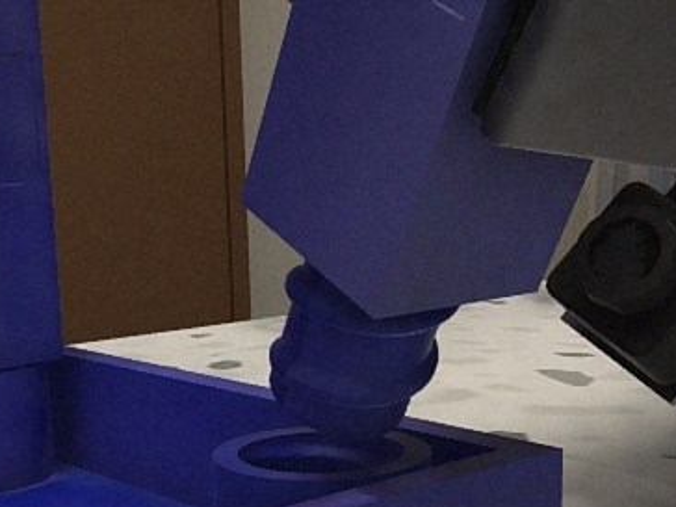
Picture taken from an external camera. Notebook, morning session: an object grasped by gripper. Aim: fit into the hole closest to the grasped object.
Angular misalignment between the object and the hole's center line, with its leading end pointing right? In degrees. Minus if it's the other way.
-17

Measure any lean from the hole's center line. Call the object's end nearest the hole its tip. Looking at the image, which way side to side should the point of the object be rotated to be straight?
Right

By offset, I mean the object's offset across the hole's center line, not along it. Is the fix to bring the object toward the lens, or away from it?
Away from the lens, 2.2 mm.

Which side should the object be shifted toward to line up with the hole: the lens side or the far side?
the far side

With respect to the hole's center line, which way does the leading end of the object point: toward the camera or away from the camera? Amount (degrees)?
Away, 21 deg

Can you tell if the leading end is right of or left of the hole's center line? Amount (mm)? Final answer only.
Right, 2.3 mm

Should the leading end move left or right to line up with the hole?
Left

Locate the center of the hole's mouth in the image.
(320, 451)

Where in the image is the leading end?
(335, 398)

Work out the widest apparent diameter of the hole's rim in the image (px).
167 px

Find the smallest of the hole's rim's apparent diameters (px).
41 px

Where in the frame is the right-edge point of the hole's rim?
(405, 449)

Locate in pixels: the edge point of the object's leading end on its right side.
(403, 413)

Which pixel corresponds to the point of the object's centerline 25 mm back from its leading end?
(387, 249)

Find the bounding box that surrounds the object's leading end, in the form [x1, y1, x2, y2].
[267, 358, 402, 441]

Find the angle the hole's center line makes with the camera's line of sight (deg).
76 deg

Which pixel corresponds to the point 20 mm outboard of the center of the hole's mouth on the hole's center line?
(317, 318)

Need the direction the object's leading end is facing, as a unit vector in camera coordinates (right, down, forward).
[-0.23, 0.79, 0.57]

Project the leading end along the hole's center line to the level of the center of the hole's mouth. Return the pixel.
(336, 454)

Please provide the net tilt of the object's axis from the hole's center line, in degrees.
27 deg
